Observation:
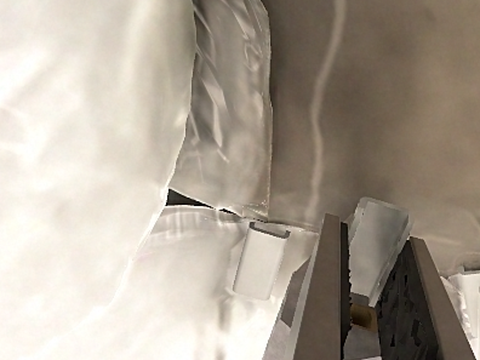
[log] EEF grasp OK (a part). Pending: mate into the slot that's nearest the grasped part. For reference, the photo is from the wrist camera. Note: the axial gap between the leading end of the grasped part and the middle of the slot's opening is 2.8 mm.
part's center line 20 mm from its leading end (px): [372, 242]
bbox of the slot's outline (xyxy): [312, 295, 371, 328]
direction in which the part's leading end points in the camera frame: [-0.33, 0.78, 0.53]
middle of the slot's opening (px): [343, 311]
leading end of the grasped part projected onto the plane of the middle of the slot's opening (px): [346, 300]

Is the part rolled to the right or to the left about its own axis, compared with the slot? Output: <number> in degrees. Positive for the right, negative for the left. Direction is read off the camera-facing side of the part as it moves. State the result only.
+3
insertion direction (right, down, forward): [-0.34, 0.79, 0.51]
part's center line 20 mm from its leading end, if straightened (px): [373, 240]
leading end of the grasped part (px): [349, 293]

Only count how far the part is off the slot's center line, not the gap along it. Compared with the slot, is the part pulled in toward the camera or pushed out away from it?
Pushed out

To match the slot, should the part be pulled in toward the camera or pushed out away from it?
Pulled in

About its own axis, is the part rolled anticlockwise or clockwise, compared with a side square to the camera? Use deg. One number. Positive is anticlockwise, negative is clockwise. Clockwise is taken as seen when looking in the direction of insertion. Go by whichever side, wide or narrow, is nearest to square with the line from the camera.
+12

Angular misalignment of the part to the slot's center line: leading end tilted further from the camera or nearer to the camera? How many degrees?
further, 2 degrees
